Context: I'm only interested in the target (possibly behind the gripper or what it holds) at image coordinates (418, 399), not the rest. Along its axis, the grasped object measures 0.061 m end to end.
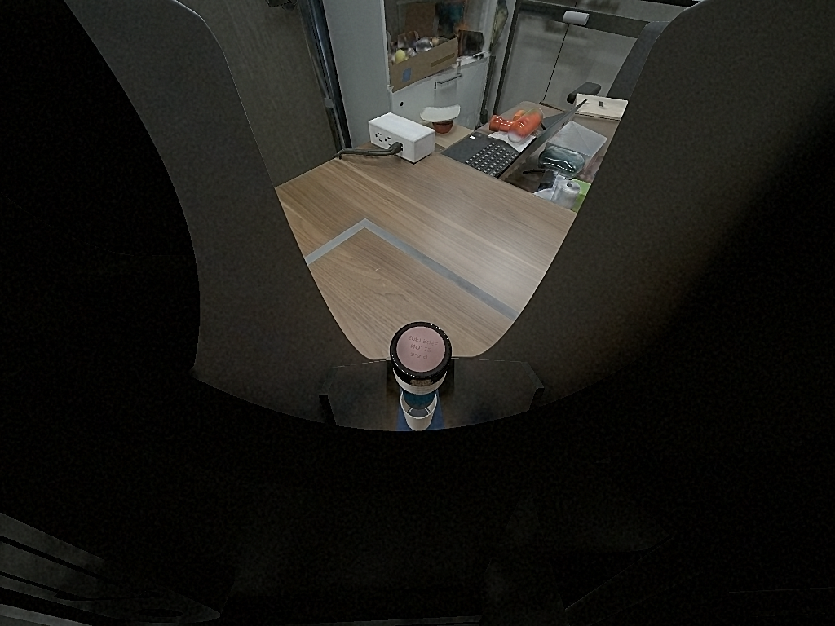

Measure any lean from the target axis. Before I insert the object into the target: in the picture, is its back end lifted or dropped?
Dropped
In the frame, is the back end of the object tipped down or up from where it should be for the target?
down
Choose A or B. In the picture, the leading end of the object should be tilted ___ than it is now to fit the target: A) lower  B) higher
A
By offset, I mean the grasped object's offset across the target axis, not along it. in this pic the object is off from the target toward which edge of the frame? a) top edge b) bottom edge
a
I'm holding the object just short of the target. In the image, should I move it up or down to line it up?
down
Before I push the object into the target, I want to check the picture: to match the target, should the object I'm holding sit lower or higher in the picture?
lower
